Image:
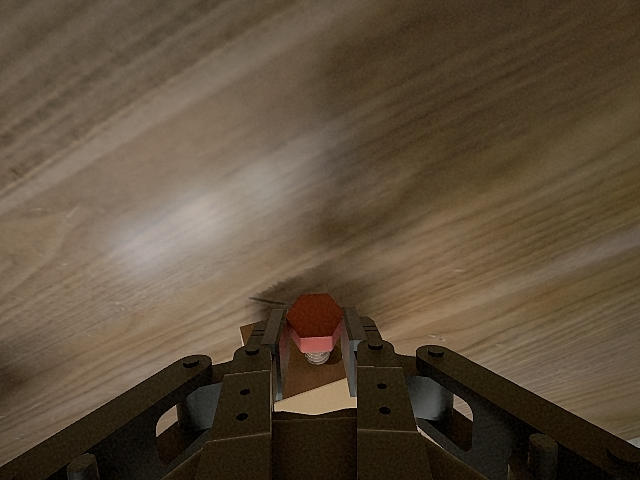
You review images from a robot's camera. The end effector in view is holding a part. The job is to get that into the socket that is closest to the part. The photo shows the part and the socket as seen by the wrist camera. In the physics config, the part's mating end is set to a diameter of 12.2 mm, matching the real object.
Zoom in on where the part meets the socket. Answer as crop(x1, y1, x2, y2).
crop(270, 250, 400, 380)
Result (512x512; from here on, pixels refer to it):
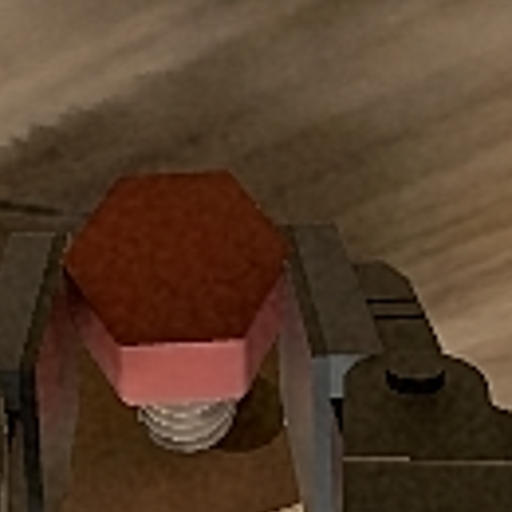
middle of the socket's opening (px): [236, 410]
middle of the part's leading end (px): [186, 408]
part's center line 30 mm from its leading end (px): [178, 273]
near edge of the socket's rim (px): [238, 452]
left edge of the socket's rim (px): [185, 412]
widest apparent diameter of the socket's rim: 103 px
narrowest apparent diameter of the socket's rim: 80 px
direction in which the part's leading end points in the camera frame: [0.03, 0.72, 0.69]
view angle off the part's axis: 28°
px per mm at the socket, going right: 7.8
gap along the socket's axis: 3.8 mm
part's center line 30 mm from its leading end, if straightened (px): [178, 221]
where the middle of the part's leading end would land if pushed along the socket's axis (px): [187, 429]
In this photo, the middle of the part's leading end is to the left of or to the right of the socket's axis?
left
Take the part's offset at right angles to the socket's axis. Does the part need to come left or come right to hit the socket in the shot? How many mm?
Right, 6.3 mm
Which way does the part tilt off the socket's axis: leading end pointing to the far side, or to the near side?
far side
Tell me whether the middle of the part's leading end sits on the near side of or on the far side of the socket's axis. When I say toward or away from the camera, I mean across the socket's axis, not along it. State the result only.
near side
